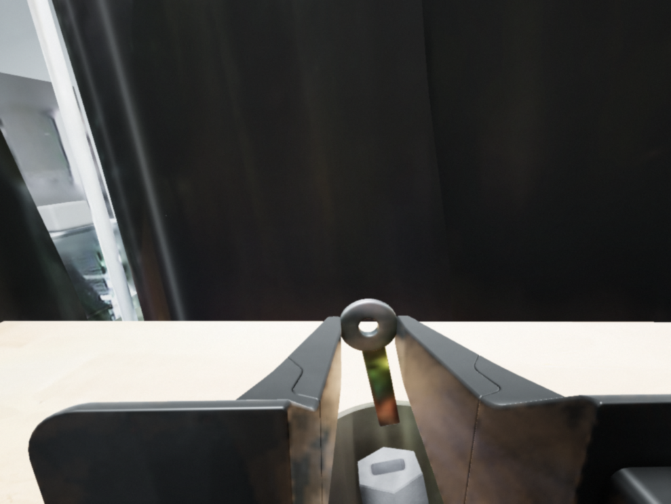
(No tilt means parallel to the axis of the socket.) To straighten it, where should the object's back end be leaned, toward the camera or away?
It should be leaned away from the camera.
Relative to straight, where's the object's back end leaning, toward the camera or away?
It's leaning toward the camera.
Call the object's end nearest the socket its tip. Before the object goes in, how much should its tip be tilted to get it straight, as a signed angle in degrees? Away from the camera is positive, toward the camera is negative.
-23°
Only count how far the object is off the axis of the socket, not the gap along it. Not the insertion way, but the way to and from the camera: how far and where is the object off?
5 mm too close to the camera
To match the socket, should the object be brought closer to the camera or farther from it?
Farther
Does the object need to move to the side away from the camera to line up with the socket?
Yes
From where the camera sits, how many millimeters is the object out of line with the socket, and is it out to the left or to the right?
4 mm, to the right
